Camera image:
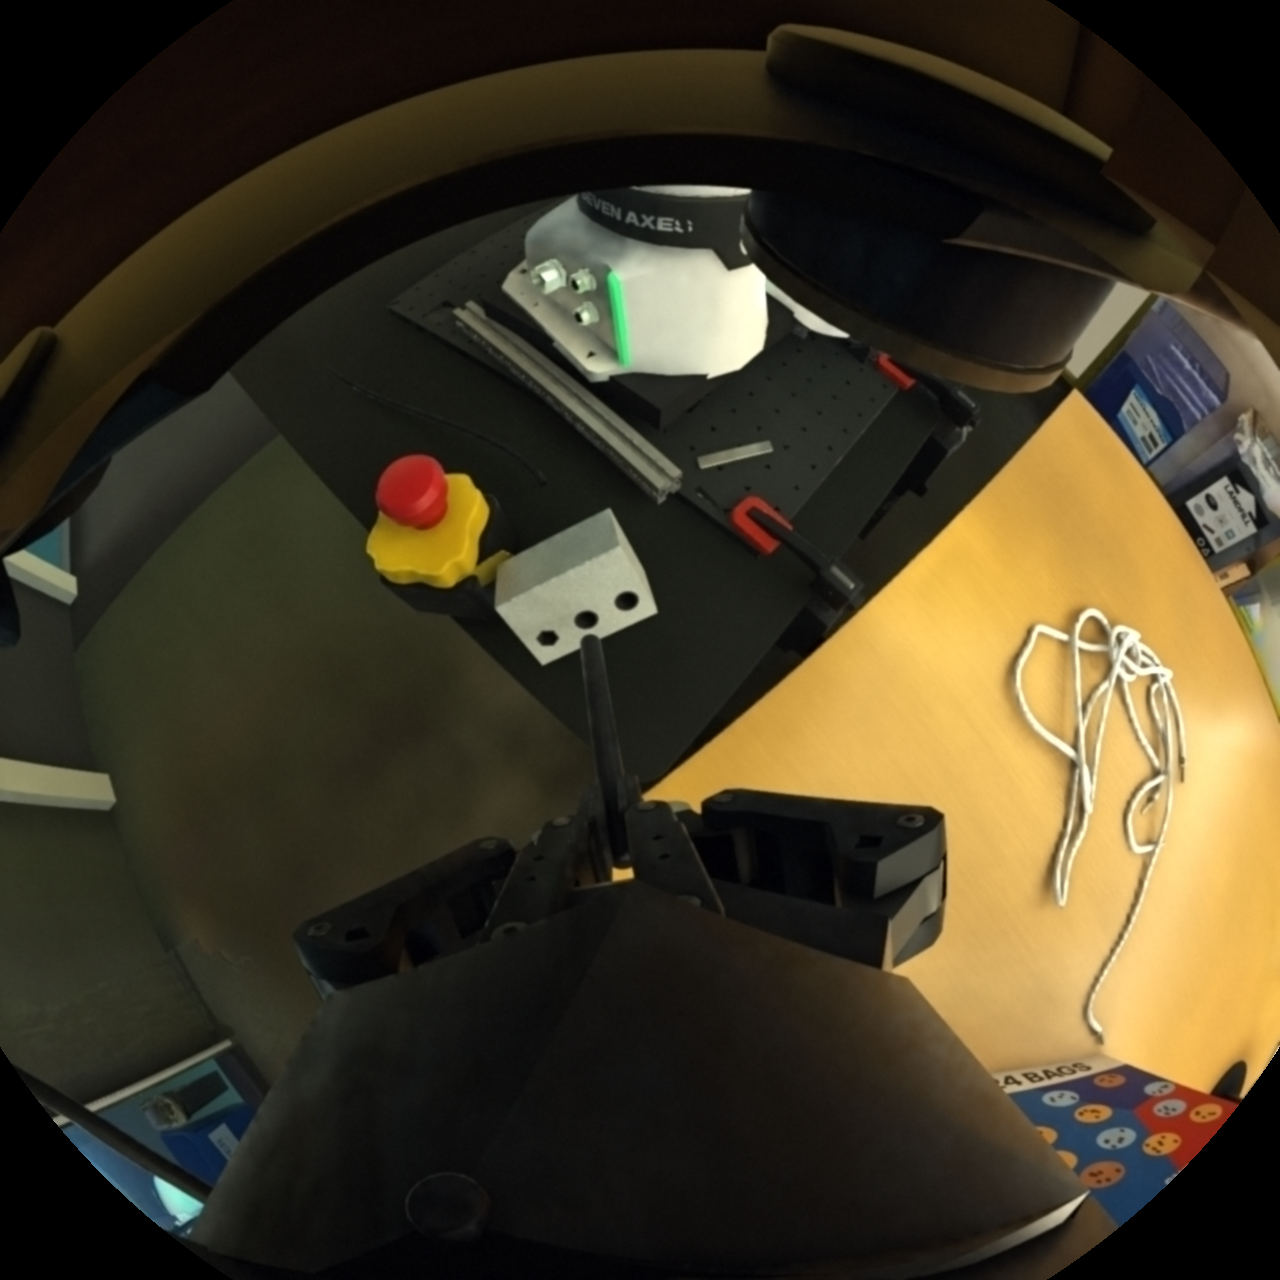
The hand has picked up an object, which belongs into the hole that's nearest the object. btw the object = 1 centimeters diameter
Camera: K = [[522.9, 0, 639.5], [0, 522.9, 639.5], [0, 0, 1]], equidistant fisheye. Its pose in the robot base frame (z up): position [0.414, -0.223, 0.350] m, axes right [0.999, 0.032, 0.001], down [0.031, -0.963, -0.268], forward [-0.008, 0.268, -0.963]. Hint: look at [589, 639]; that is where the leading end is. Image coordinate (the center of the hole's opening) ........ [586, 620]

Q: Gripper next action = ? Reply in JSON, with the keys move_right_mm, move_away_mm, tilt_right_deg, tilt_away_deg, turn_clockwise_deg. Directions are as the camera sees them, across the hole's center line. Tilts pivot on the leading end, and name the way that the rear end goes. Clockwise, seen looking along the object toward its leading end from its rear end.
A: {"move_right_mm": -0.1, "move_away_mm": 3.8, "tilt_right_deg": 1, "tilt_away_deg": 7, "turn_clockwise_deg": 0}
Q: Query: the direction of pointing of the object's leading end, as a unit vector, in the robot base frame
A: [-0.18, 0.76, -0.63]
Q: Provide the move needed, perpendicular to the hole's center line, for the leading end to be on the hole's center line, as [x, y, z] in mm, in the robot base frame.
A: [0.1, -2.0, -3.2]
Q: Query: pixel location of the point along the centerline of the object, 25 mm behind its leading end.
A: [594, 671]
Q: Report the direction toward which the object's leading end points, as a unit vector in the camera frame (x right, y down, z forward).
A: [-0.16, -0.57, 0.81]
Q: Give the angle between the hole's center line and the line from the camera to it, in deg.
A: 40
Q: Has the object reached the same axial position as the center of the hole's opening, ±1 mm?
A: no
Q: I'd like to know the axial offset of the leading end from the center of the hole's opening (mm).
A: 20
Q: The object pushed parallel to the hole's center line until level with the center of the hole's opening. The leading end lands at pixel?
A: [585, 614]
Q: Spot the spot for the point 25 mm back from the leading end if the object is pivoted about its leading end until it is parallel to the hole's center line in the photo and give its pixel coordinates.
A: [595, 676]
